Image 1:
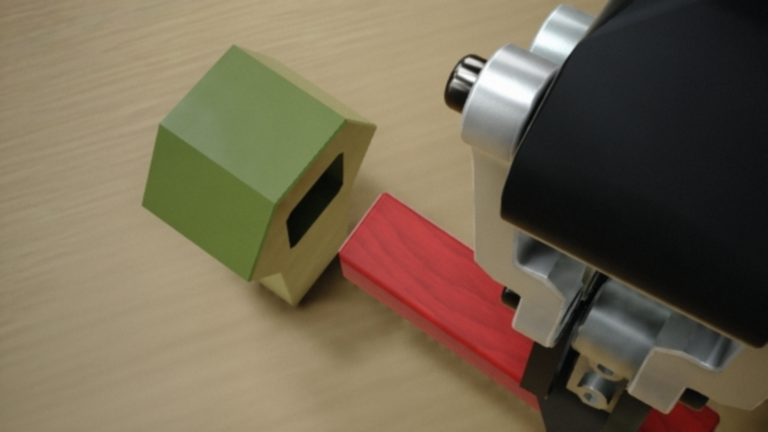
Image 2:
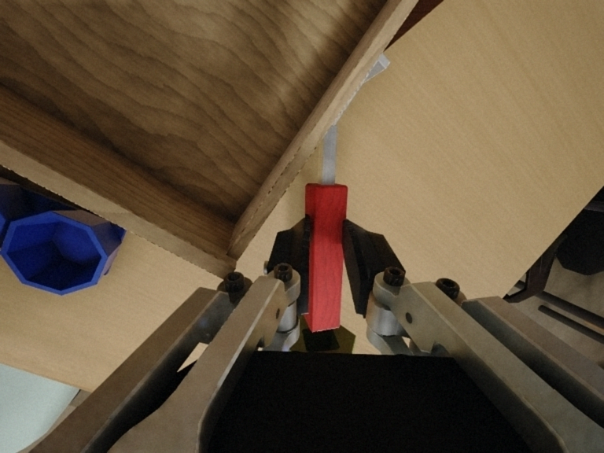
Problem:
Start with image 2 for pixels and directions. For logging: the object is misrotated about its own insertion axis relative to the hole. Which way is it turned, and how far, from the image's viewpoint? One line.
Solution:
counterclockwise 6.3 degrees
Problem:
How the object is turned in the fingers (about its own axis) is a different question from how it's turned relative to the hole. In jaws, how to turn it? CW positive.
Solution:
+17.3°
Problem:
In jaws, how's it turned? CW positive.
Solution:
-17.3°
